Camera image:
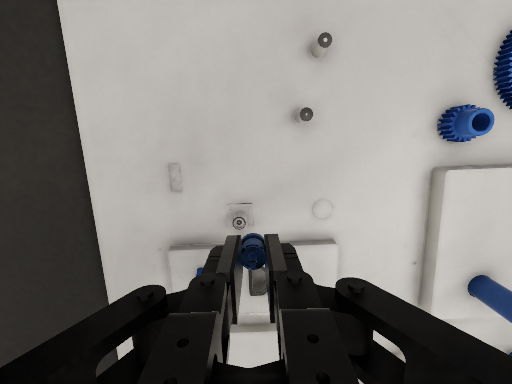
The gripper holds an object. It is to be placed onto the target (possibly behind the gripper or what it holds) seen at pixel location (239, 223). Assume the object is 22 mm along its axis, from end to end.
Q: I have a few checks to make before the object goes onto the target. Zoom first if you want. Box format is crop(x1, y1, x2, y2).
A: crop(210, 190, 310, 290)
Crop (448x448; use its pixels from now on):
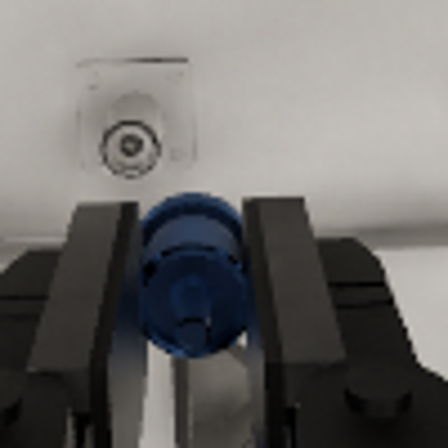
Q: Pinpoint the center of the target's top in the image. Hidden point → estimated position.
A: [130, 150]
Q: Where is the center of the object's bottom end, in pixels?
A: [193, 247]
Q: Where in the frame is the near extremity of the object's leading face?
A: [198, 190]
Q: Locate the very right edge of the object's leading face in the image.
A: [253, 252]
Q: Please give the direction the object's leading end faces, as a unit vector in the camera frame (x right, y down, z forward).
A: [0.00, -0.19, 0.98]
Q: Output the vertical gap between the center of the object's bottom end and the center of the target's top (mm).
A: 24.6
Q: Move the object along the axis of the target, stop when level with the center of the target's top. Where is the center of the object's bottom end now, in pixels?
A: [193, 177]
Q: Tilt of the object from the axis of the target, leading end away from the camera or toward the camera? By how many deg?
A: 0°
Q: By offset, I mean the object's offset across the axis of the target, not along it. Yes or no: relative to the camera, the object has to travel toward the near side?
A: Yes
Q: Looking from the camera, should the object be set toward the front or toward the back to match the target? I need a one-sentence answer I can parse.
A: It should be set toward the front.
